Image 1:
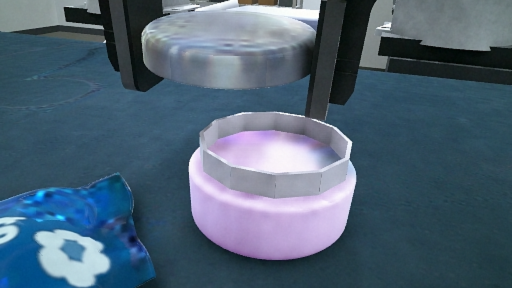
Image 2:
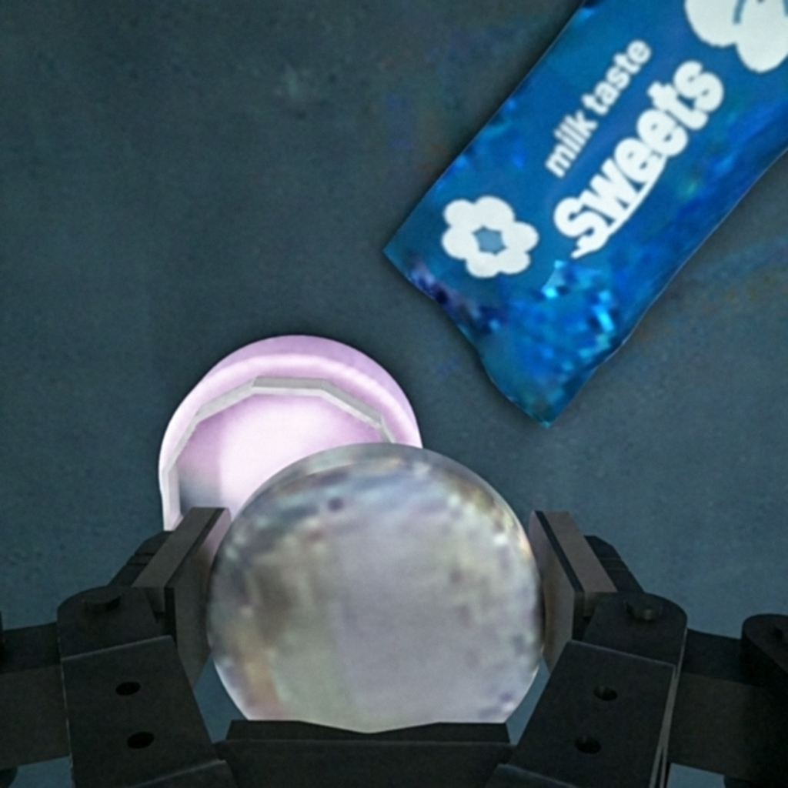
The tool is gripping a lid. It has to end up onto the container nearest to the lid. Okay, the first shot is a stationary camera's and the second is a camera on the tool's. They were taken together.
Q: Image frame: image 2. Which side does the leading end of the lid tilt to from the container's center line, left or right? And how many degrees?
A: Right, 2°
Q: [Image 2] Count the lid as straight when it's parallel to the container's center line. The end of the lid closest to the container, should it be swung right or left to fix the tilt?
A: It should be swung left.
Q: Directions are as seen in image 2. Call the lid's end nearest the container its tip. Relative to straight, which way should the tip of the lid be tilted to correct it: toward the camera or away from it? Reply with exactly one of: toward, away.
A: toward
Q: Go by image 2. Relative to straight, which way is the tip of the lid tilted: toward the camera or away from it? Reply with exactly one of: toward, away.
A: away
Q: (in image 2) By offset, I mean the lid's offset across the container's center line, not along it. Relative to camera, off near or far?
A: Far
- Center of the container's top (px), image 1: (275, 137)
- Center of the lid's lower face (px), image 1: (231, 57)
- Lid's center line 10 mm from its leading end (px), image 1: (231, 28)
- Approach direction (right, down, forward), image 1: [-0.05, 0.91, 0.42]
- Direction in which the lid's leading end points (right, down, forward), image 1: [-0.04, 0.86, 0.51]
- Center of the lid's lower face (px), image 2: (376, 597)
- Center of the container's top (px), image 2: (287, 506)
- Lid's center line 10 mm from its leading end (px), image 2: (375, 625)
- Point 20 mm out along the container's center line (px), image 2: (275, 554)
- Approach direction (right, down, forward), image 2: [-0.02, -0.31, 0.95]
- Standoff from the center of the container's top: 2.51 cm
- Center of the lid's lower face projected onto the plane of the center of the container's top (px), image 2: (376, 531)
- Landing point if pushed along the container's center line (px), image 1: (230, 123)
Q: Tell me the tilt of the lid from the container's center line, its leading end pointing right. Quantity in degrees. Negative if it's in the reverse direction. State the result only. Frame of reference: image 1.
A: 0
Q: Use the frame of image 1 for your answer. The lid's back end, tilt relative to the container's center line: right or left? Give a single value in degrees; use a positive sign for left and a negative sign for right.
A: 0
